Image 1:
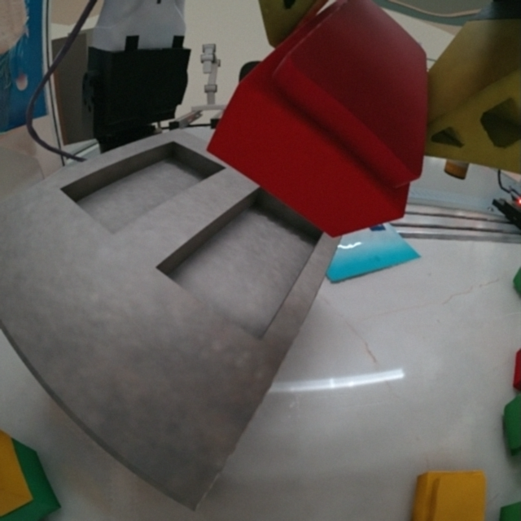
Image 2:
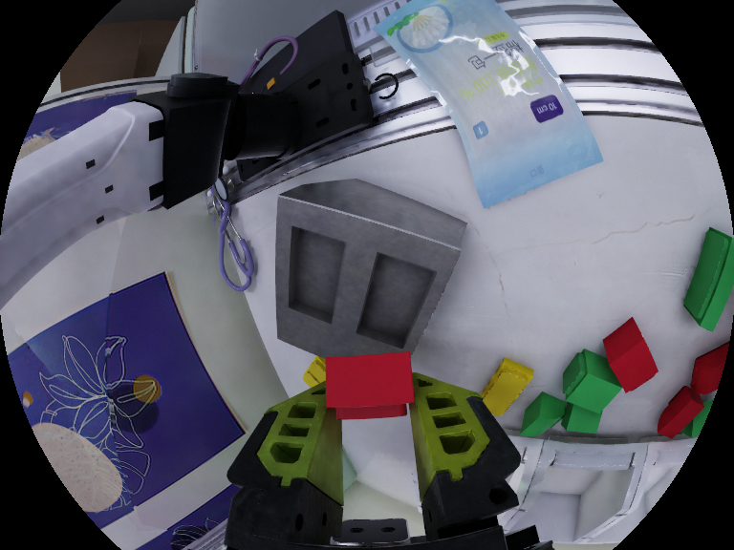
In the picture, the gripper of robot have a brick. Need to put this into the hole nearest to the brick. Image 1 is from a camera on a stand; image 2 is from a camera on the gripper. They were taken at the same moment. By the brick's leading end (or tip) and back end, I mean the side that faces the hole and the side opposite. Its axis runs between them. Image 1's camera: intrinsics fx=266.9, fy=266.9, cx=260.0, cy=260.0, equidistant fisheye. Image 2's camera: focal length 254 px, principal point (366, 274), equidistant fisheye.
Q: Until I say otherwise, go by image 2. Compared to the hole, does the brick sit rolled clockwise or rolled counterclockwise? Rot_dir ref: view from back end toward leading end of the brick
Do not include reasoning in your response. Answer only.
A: counterclockwise

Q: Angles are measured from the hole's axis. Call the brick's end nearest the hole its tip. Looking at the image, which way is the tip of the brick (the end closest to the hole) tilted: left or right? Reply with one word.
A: left

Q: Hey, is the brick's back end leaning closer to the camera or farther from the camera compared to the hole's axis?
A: farther

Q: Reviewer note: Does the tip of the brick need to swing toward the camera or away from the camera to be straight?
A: The tip needs to swing 28° away from the camera.

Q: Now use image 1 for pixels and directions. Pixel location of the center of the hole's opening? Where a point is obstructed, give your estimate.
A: (260, 241)

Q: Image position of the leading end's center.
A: (322, 106)

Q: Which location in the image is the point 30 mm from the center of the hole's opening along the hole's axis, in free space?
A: (292, 169)

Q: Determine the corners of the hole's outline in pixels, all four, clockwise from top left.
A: (154, 267), (260, 185), (327, 225), (260, 340)

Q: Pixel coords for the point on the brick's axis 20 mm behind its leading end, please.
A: (374, 61)

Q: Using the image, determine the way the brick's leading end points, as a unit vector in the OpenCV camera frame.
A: [-0.39, 0.11, 0.91]

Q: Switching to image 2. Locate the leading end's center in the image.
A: (372, 367)

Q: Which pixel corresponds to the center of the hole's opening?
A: (391, 306)

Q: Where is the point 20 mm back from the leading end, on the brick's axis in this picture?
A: (374, 407)

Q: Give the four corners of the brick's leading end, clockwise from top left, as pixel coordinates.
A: (325, 357), (409, 351), (401, 372), (349, 376)

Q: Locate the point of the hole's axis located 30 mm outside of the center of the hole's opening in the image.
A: (381, 338)

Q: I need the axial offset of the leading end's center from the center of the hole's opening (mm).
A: 51 mm

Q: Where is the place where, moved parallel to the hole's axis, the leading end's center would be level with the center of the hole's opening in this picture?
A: (392, 306)

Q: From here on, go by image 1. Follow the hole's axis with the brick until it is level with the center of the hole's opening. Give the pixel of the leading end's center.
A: (261, 241)
